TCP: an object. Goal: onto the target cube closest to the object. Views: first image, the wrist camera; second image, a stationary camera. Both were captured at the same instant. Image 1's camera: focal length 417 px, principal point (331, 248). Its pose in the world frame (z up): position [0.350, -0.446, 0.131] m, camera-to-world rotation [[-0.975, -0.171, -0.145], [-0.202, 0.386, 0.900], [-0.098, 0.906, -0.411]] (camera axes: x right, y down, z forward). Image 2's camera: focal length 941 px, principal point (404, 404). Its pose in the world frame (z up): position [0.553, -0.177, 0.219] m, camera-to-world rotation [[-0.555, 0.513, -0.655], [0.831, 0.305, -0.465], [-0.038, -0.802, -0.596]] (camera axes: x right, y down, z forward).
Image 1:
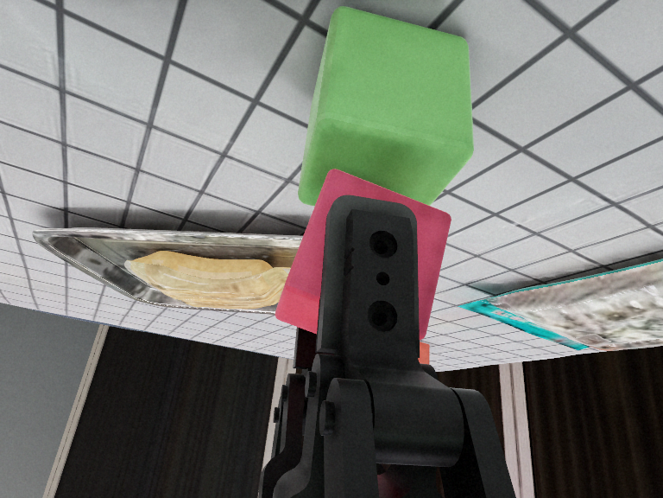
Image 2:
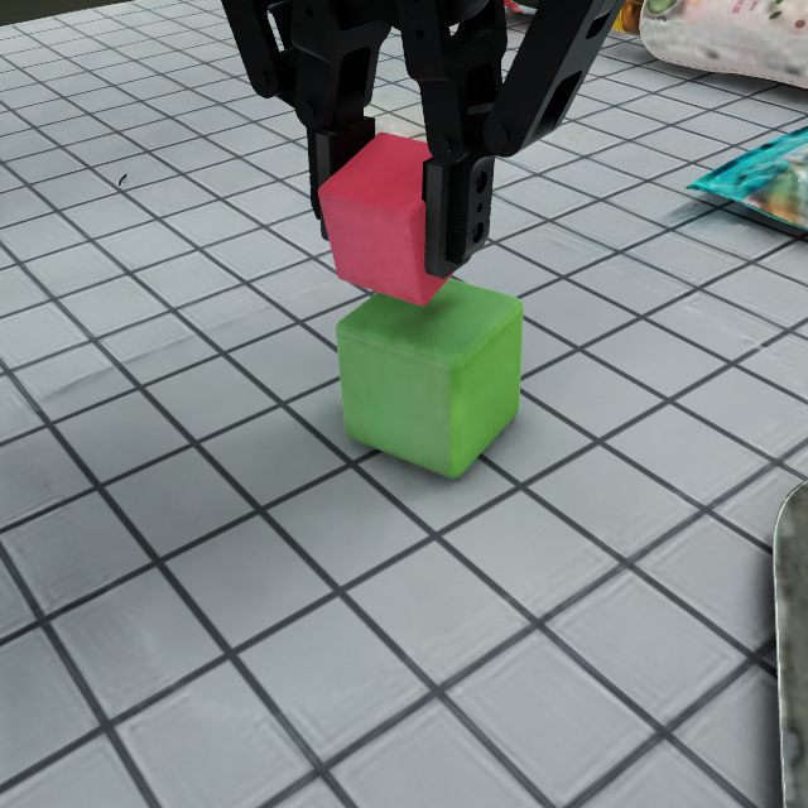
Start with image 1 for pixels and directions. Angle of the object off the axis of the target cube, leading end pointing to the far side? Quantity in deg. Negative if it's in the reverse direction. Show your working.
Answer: If it were straight, the object would be seen about 61° from end-on
It's seen about 60° from end-on
Its tail end leans 61 - 60 = 1° to the near side, so its leading end points to the far side
Answer: 1
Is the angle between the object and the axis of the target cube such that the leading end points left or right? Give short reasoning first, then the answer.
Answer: Leading end at (374, 217)
10 mm back along its center line: (365, 245)
If it were straight, that would be at (372, 246)
The difference has a component of 6.9 px left
At about 3.38 px/mm, that's 6.9 / 3.38 = 2.0 mm
Its tail end leans asin(2.0 / 10) = 12° that way, so its leading end points right
Answer: Right
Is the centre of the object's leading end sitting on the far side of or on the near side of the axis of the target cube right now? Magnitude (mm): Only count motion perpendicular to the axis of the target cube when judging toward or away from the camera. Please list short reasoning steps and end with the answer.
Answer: Image 1: leading end at (374, 217), target cube at (375, 184)
Image 2: leading end at (408, 262), target cube at (430, 309)
Let g be the gap along the axis, d the offset away from image 1's camera, and s the offset to the right in image 1
s ≈ 0.5 mm
In image 1 it looks 10.0 mm out along the axis: 0.83 g + 0.55 d = 10.0
In image 2 it looks -6.8 mm across the axis (right is positive): 0.95 d + 0.31 s = -6.8
Solving: g = 16.9 mm, d = -7.3 mm
Answer: 7.3 mm to the near side
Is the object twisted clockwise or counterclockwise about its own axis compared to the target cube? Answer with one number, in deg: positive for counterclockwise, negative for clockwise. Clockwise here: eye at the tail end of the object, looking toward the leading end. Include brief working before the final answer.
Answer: Across its leading end, its midline runs from (319, 195) to (428, 238)
Matched to the target cube, that would run from (319, 195) to (428, 238)
So it's rolled about 0°
Answer: 0
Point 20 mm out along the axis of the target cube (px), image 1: (371, 237)
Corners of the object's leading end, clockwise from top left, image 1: (331, 164), (454, 213), (407, 257), (311, 220)
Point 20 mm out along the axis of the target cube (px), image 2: (428, 256)
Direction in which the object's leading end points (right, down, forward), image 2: [0.13, 0.67, 0.73]
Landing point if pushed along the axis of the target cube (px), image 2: (410, 305)
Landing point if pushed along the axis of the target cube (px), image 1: (377, 171)
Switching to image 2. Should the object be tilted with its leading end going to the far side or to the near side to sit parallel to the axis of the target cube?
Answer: Near side
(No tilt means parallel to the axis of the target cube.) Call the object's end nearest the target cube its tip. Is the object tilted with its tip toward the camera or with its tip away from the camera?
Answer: It's tilted 11° with its tip away from the camera.
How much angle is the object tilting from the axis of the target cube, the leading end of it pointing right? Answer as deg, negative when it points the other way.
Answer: 5
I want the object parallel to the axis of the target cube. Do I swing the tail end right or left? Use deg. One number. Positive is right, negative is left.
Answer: 5
